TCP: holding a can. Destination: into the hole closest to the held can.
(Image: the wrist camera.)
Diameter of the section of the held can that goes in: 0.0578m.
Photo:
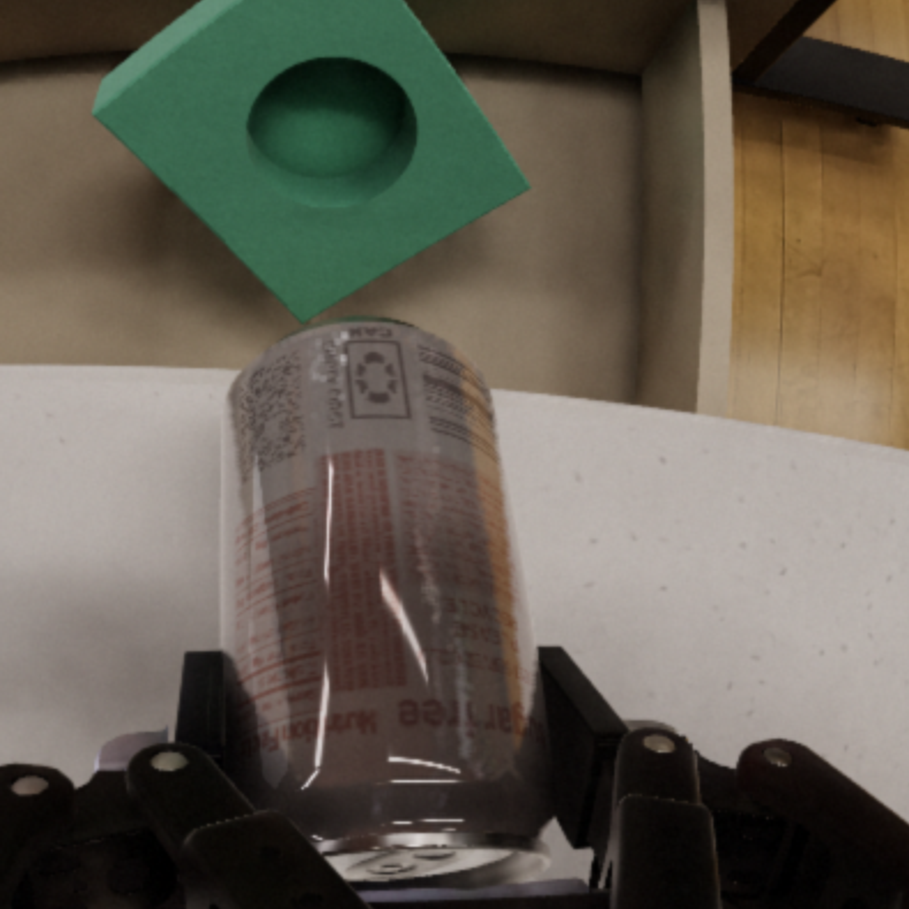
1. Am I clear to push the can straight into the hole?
No. Tilt the can's back end 4° right and 10° towards the camera, pivoting on its leading end. Shift the can 9.7 mm right and 4.4 mm away from the camera. Then guide it straight in.
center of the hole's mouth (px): (332, 135)
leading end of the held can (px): (354, 388)
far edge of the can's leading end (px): (370, 450)
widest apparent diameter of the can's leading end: 215 px
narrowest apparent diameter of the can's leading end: 139 px
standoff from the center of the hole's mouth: 145.7 mm
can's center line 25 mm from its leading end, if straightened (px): (368, 466)
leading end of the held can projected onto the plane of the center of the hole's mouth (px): (302, 130)
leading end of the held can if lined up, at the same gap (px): (400, 394)
